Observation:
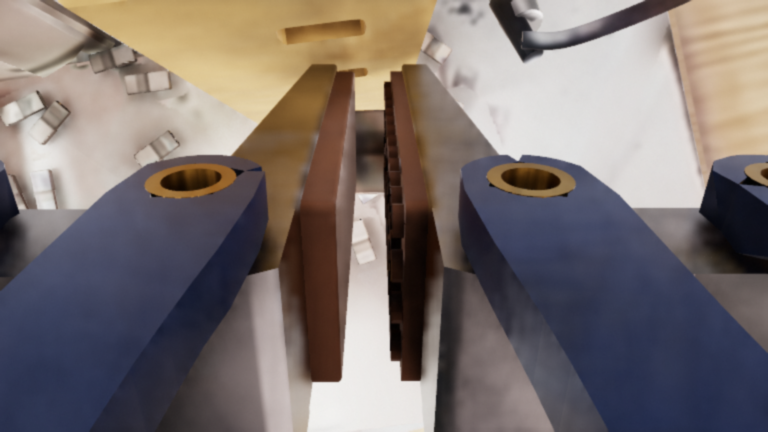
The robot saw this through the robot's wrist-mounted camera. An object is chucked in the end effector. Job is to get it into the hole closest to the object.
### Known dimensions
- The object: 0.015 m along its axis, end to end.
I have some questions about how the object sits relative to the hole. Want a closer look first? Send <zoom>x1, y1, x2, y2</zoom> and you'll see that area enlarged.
<zoom>260, 20, 460, 220</zoom>
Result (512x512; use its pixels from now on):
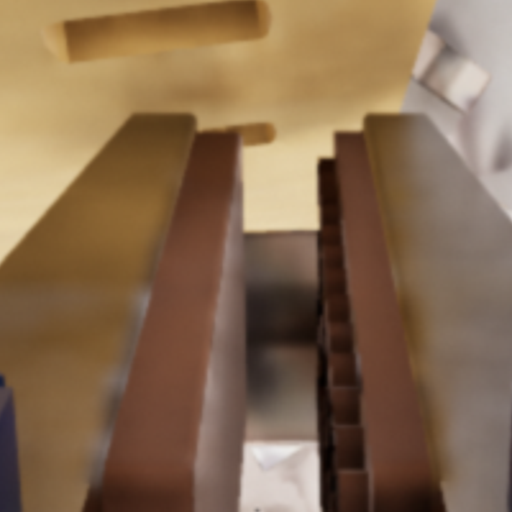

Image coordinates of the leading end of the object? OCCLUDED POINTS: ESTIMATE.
[277, 232]

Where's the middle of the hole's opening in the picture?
[194, 142]

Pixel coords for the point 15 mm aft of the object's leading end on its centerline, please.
[282, 440]

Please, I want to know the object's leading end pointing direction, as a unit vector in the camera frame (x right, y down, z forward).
[-0.03, -1.00, 0.03]

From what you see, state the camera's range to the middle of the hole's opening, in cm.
11.1 cm

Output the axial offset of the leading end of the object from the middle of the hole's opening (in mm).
8 mm

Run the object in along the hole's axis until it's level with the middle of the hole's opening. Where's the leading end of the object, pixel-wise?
[262, 123]

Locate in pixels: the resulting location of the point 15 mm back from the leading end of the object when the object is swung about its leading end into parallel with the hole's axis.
[304, 438]

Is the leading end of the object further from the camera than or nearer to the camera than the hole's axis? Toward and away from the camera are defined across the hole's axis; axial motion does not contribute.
Nearer

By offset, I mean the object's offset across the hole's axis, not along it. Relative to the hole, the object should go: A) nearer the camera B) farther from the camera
B

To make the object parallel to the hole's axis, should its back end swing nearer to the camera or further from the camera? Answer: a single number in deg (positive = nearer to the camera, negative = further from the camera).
-4

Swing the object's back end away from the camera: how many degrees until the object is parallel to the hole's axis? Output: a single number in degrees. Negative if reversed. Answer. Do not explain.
4

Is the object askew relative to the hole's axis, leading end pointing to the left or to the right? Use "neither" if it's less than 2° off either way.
Right

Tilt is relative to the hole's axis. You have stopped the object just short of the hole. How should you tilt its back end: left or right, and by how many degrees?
Right, 6°
